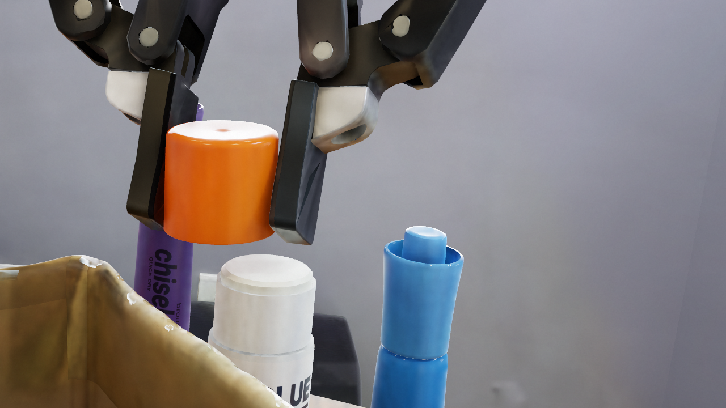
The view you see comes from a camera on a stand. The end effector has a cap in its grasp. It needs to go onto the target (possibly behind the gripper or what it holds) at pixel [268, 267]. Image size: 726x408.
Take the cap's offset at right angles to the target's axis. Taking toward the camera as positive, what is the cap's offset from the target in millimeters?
-2.2 mm
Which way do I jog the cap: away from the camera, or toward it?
toward
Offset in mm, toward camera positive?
-2.2 mm
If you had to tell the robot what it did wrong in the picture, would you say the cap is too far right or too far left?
I'd say it's too far left.
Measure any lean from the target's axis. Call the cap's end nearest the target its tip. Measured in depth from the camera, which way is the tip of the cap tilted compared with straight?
Toward the camera
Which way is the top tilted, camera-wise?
Away from the camera.
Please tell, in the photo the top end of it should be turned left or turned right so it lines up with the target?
right
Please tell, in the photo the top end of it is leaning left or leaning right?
left
